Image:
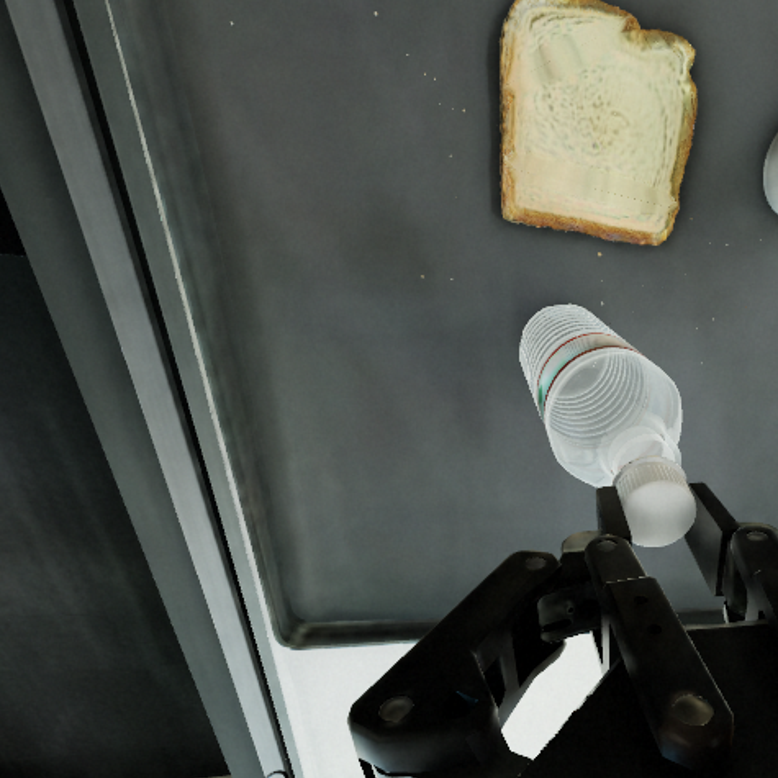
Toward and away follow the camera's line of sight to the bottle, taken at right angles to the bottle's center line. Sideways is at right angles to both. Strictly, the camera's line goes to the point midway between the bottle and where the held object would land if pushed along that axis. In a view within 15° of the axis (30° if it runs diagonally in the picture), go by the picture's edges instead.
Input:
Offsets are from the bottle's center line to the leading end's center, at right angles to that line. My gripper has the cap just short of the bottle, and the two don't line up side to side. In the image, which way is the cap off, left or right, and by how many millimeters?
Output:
Left, 4 mm
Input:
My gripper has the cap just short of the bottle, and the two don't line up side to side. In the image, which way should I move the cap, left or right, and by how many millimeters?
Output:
Right, 4 mm
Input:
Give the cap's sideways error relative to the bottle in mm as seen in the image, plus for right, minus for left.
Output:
-4 mm
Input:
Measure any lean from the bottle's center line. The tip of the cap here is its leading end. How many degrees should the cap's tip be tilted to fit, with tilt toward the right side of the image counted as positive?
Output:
-6°
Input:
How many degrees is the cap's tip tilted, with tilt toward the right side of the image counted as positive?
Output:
6°
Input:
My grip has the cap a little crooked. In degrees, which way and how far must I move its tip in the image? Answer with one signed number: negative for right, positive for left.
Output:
6°
